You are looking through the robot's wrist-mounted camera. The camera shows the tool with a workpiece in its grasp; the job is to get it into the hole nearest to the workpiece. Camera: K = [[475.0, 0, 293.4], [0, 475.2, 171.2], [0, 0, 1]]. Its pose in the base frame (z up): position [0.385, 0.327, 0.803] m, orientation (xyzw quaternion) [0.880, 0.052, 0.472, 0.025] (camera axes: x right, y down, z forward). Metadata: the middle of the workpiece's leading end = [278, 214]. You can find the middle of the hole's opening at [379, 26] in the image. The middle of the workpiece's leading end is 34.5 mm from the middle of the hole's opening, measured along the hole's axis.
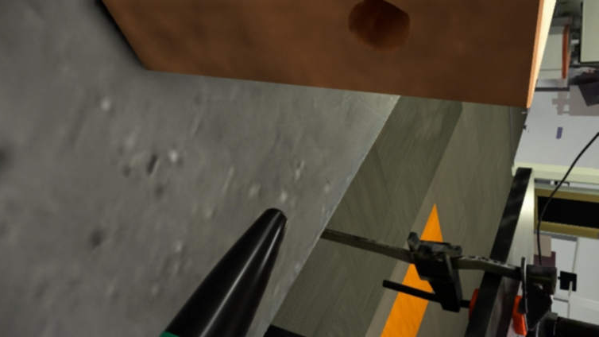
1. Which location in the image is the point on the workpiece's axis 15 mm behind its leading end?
[226, 302]
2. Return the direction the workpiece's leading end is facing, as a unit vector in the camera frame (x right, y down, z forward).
[0.45, -0.73, 0.52]
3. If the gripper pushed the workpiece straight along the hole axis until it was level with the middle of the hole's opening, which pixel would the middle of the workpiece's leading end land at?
[358, 63]
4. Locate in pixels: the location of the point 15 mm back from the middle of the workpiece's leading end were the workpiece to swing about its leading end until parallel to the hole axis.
[230, 305]
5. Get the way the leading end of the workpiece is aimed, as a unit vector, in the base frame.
[0.63, 0.78, 0.02]
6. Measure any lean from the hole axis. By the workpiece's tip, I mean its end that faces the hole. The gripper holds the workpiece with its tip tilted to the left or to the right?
The tip is tilted to the right.
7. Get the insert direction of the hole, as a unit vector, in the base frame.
[0.59, 0.81, 0.00]
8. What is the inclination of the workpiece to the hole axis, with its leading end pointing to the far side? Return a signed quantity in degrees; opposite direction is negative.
1
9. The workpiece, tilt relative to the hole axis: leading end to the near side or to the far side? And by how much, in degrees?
Far side, 1°
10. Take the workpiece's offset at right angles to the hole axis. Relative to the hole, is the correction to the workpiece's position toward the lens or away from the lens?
Toward the lens
